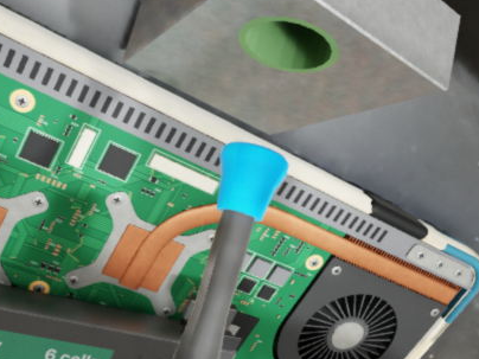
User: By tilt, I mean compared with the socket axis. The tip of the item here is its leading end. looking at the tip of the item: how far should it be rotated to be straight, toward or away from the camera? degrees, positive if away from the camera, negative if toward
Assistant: +3°
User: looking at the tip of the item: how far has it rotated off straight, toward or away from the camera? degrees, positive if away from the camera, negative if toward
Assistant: -3°
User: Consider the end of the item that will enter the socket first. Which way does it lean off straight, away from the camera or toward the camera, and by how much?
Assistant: Toward the camera, 3°
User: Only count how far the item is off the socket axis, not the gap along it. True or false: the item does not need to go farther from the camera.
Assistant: True
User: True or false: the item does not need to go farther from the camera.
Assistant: True
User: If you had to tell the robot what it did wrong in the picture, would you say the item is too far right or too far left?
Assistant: I'd say it's too far left.
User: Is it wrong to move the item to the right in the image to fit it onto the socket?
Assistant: No
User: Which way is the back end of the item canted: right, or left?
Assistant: It's canted left.
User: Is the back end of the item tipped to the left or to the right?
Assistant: left
